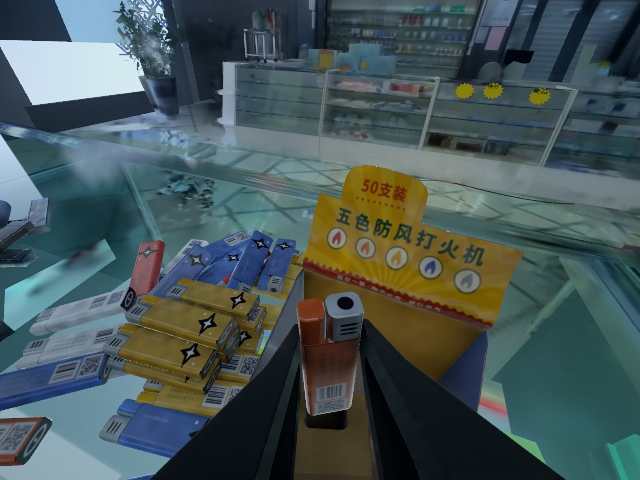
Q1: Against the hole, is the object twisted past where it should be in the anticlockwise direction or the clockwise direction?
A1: anticlockwise

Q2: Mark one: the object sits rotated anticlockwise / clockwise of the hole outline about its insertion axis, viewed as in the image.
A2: anticlockwise

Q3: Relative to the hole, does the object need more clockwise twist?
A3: Yes.

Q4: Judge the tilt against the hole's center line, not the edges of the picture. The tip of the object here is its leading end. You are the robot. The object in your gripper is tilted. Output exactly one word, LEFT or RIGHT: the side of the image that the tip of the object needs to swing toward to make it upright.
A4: LEFT

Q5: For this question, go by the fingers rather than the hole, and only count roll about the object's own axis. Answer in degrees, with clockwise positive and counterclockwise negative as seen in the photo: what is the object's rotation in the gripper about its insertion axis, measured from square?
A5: -9°

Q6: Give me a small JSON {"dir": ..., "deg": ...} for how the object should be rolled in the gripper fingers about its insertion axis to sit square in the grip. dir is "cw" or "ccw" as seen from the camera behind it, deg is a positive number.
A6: {"dir": "cw", "deg": 9}

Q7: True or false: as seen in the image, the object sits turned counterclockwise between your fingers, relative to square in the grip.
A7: True
